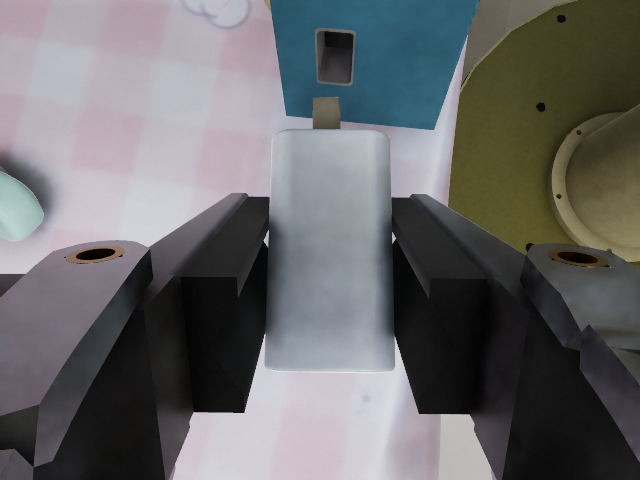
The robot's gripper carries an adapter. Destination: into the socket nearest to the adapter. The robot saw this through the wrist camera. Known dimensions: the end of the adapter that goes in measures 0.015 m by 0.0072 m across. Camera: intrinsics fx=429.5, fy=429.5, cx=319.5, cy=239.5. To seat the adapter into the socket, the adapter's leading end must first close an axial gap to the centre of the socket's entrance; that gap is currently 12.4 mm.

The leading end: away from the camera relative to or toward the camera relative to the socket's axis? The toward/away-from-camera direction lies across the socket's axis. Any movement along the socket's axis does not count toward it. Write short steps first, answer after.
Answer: Leading end at [327, 109], socket at [334, 59]
Gap along the axis ≈ 12.4 mm
Pushed straight in, it lands at [333, 74]
Its miss has a component of 15.4 px away from the camera
Scale that way ≈ 2.79 px/mm
Offset = 15.4 / 2.79 = 5.5 mm
=> away
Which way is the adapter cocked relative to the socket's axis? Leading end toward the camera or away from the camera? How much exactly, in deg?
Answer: toward, 12 deg
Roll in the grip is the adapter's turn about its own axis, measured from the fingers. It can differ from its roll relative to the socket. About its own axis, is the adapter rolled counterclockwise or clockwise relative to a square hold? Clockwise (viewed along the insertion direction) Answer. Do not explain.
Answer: counterclockwise
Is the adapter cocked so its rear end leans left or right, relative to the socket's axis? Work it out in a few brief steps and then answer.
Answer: Leading end at [327, 109]
50 mm back along its center line: [325, 299]
If it were straight, that would be at [297, 289]
The difference has a component of 30.4 px right
At about 4.28 px/mm, that's 30.4 / 4.28 = 7.1 mm
Its rear end leans asin(7.1 / 50) = 8° that way, so its leading end points left
=> right
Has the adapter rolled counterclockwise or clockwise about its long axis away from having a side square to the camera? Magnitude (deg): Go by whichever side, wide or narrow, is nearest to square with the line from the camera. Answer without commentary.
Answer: counterclockwise, 2 deg
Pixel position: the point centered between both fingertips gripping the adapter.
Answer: [328, 239]
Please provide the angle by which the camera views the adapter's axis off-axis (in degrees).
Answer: 63 deg
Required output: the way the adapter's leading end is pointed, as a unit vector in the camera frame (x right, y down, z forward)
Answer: [0.01, -0.98, 0.18]
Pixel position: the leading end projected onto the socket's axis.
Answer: [328, 95]
